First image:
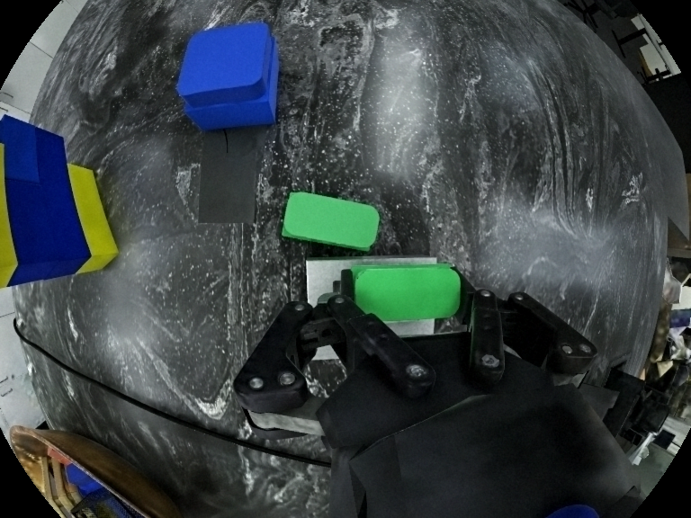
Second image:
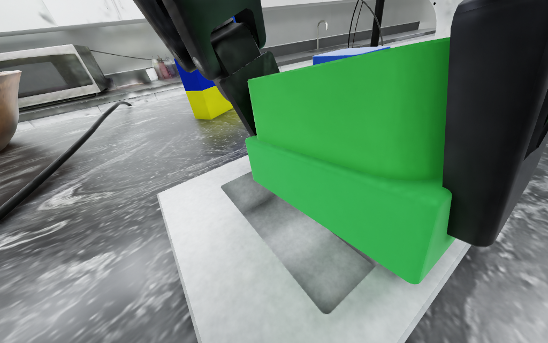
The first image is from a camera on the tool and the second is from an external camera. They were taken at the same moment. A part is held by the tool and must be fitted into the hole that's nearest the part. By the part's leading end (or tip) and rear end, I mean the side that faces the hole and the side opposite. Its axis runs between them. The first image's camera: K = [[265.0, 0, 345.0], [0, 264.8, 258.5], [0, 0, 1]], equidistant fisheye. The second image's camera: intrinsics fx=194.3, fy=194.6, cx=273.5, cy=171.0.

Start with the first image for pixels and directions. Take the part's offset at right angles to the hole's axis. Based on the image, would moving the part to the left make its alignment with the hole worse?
No
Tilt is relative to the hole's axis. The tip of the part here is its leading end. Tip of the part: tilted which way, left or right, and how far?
8.4° to the right
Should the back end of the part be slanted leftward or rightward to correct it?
It should be slanted rightward.
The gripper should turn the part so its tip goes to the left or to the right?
So the tip goes to the left.
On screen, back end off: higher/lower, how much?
Higher, 4.9°
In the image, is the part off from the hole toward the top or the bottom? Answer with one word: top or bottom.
top
